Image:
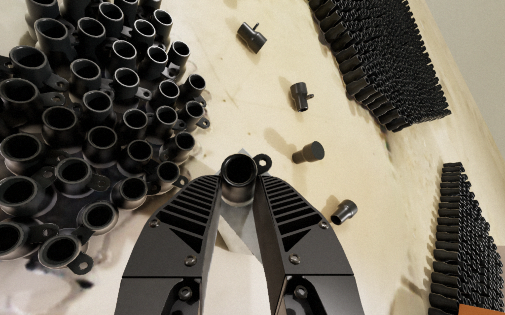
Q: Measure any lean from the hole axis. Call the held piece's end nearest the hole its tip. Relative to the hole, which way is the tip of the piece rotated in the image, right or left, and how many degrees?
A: Left, 14 degrees
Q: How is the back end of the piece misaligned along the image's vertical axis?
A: Tilted up
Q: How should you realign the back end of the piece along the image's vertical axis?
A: Tilt it down
